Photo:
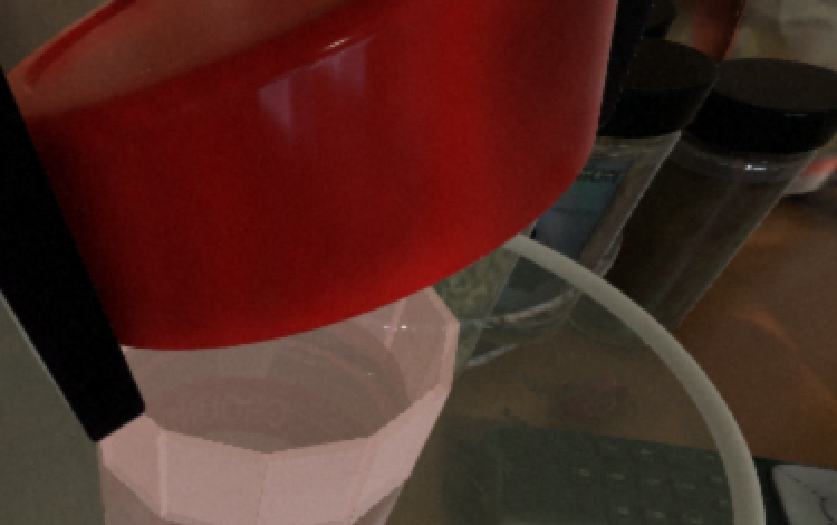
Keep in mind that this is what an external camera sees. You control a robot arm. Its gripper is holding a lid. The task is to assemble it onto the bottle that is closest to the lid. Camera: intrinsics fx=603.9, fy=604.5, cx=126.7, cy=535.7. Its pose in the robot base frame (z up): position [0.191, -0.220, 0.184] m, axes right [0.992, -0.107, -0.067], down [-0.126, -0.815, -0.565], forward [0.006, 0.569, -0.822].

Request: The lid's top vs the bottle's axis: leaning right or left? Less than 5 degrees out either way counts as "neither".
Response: left
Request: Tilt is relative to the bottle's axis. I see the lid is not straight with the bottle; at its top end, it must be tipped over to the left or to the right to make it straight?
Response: It must be tipped to the right.
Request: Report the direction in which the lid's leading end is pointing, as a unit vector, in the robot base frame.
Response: [0.28, -0.14, -0.95]
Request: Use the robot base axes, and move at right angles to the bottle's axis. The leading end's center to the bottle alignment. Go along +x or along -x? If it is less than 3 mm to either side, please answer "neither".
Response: neither
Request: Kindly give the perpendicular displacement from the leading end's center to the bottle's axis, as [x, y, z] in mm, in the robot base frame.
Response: [-0.5, -0.1, 0.0]
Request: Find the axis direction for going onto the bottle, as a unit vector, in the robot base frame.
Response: [0.00, 0.00, -1.00]
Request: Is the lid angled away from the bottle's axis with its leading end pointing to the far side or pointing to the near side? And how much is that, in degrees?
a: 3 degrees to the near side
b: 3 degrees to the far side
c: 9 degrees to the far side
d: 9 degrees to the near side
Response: a
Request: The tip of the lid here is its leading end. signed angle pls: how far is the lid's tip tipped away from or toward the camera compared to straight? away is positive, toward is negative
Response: -3°
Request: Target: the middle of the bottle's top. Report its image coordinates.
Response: (263, 321)
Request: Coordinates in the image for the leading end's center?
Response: (284, 196)
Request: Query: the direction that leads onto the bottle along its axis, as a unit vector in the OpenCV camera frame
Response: [0.07, 0.57, 0.82]
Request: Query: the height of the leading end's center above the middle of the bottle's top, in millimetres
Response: 15.8
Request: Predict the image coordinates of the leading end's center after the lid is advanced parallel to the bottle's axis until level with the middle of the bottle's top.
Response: (266, 320)
